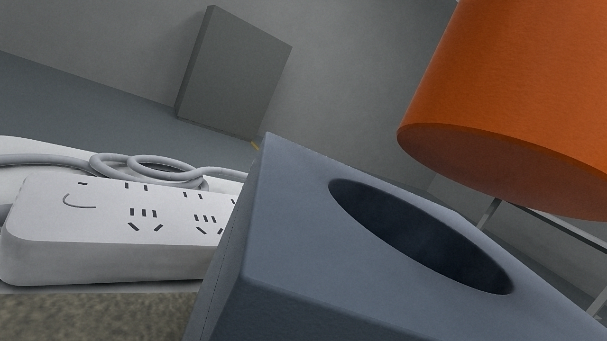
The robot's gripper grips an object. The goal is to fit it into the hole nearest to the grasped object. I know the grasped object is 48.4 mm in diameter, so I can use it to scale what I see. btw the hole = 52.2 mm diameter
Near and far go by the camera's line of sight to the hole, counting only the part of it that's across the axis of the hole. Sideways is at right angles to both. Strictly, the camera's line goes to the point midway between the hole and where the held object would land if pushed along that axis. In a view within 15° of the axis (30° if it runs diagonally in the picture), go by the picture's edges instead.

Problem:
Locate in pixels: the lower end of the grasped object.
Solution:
(493, 175)

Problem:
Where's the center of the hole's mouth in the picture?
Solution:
(413, 224)

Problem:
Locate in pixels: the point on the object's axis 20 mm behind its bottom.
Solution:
(529, 98)

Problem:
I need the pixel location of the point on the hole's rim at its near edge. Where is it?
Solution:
(392, 246)

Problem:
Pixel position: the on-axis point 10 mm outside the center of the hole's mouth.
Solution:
(432, 193)

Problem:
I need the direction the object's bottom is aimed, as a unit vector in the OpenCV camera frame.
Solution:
[-0.44, 0.90, -0.04]

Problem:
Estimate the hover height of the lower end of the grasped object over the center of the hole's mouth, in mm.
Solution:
21.3

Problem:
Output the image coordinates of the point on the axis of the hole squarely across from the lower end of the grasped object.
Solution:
(454, 156)

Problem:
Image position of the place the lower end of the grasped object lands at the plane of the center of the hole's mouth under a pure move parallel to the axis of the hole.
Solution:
(445, 250)

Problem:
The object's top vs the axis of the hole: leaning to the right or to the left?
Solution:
left

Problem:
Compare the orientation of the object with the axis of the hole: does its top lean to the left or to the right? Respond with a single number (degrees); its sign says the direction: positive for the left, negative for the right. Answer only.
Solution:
6

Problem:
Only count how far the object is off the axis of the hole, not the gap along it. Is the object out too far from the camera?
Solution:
No

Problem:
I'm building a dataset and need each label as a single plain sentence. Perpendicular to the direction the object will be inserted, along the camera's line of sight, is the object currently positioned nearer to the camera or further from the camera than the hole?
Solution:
It is positioned nearer to the camera.

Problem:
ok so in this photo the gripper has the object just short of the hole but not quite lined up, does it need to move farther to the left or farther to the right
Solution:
farther to the left

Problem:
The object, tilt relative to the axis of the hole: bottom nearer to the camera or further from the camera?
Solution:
nearer

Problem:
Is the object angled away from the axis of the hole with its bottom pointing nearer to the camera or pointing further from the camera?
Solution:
nearer
